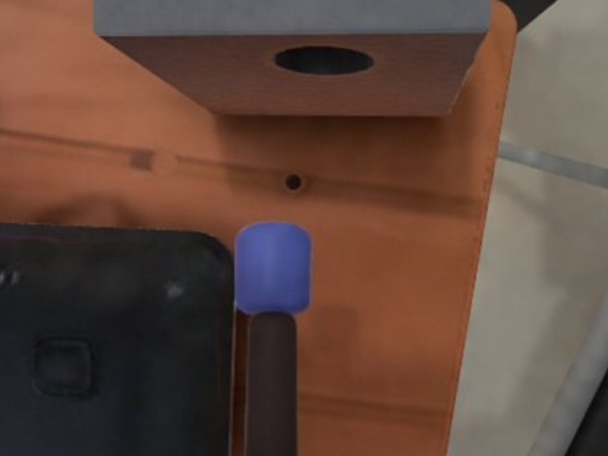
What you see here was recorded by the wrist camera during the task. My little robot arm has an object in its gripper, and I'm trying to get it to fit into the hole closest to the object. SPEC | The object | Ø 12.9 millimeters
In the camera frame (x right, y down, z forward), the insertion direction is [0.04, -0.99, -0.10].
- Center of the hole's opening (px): (323, 61)
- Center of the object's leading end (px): (273, 228)
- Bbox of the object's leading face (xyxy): [236, 217, 310, 237]
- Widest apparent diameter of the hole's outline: 101 px
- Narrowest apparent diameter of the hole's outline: 28 px
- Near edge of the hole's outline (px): (325, 46)
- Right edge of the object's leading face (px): (310, 228)
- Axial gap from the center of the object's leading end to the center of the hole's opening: 29 mm
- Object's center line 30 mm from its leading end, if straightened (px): (268, 400)

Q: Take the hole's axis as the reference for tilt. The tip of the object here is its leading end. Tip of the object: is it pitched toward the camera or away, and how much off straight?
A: Away, 15.8°

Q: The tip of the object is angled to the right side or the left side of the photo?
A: It is angled to the left side.

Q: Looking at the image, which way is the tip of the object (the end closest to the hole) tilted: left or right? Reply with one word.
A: left

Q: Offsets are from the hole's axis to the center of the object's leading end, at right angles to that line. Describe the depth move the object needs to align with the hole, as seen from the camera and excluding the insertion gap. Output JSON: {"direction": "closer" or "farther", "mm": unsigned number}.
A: {"direction": "farther", "mm": 5}

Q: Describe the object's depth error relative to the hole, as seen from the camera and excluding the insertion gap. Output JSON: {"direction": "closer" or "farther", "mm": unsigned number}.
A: {"direction": "closer", "mm": 5}

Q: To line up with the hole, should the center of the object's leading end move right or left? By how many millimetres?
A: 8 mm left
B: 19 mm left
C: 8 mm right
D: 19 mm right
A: C
